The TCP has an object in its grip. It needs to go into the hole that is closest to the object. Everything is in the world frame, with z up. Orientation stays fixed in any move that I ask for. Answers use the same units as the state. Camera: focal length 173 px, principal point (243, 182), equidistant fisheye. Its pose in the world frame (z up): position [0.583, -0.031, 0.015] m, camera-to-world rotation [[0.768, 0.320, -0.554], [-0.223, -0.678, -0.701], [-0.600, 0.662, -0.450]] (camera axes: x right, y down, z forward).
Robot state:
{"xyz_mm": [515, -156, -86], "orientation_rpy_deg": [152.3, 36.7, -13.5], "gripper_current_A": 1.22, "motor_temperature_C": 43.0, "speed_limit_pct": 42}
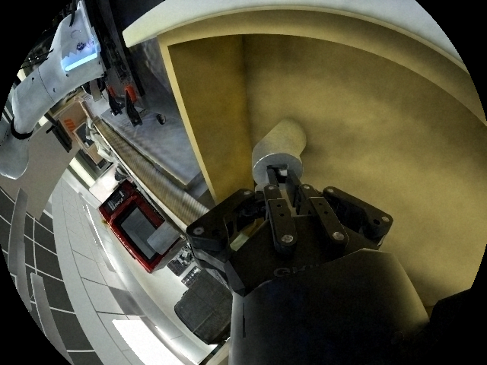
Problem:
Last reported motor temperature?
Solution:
43.0 C
